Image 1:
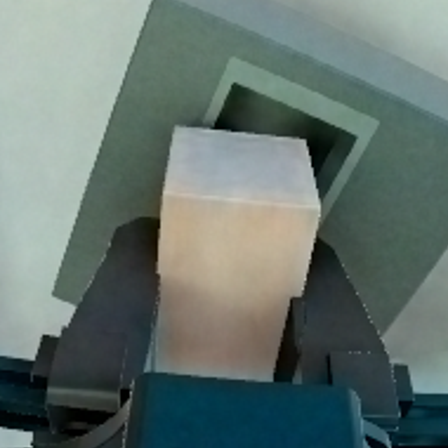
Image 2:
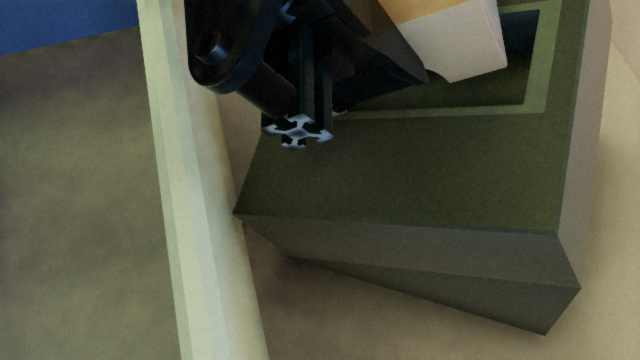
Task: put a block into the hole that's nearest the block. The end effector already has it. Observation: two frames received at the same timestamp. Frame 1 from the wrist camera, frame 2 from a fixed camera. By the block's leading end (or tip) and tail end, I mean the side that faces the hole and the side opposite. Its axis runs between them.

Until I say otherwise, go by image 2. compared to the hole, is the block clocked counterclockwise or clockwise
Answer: counterclockwise
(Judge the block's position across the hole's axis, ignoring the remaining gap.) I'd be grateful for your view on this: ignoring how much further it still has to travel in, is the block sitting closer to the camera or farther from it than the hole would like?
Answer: farther
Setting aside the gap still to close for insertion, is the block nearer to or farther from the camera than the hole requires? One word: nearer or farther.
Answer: farther
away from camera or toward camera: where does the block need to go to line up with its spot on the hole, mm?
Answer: toward camera, 5.1 mm
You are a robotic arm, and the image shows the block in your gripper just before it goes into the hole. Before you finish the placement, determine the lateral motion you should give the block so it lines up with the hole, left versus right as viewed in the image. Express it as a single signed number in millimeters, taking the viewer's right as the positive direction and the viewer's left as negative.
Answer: +5.0 mm
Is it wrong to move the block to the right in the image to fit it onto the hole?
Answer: No
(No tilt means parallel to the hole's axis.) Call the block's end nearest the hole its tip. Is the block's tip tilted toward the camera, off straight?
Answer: No.
